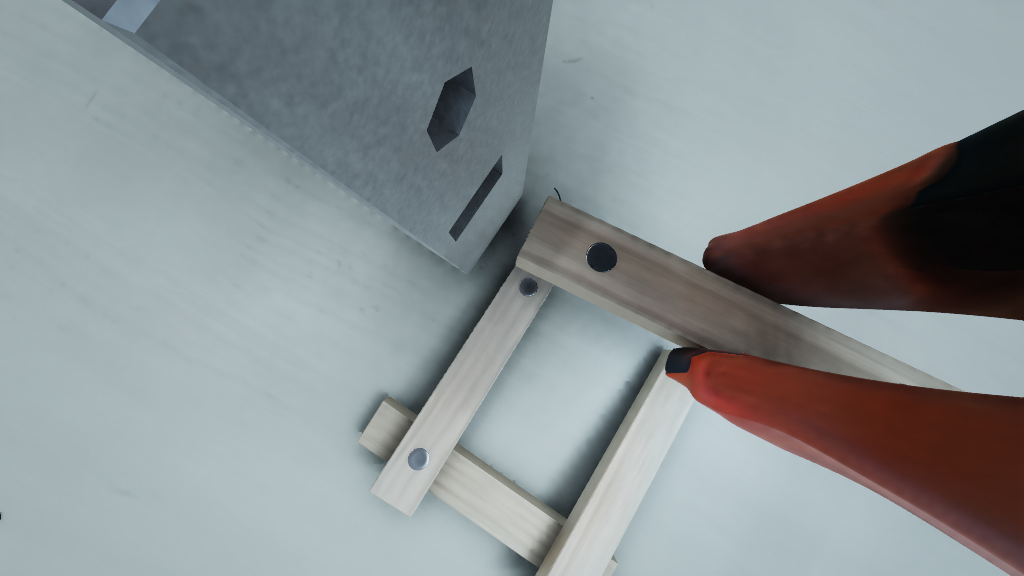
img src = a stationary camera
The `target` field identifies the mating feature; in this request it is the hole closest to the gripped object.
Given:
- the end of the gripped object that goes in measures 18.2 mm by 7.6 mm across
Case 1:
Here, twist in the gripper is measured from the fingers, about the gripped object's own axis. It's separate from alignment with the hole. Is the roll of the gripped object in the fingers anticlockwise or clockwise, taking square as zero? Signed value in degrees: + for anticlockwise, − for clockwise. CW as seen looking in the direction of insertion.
-2
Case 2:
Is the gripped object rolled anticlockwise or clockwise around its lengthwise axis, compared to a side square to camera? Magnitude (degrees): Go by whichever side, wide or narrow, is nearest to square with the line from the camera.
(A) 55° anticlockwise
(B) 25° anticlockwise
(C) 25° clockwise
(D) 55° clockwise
C
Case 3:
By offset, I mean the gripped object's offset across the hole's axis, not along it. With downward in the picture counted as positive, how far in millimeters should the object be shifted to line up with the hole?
+1.2 mm
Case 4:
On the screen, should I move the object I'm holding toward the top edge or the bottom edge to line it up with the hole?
bottom
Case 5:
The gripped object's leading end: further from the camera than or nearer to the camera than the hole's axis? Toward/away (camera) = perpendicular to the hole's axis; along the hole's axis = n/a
Further
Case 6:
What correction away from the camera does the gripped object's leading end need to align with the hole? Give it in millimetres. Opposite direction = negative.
-2.7
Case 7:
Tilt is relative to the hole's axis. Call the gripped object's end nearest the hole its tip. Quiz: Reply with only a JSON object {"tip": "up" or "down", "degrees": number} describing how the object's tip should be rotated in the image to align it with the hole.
{"tip": "up", "degrees": 8}
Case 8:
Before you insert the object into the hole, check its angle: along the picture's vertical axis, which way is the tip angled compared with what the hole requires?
Down
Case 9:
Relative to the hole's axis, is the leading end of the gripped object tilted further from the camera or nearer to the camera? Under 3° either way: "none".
none
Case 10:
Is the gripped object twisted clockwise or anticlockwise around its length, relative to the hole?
Clockwise
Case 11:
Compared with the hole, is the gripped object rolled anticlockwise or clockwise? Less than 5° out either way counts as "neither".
Clockwise
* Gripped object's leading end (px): [531, 230]
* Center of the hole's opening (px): [477, 200]
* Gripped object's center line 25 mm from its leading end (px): [622, 274]
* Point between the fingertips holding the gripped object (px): [710, 319]
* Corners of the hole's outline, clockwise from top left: [502, 153], [502, 173], [456, 241], [448, 232]
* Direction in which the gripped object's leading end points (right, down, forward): [-0.90, -0.44, 0.05]
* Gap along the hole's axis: 14.9 mm
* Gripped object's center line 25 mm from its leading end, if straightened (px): [614, 286]
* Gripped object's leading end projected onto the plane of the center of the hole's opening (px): [482, 197]
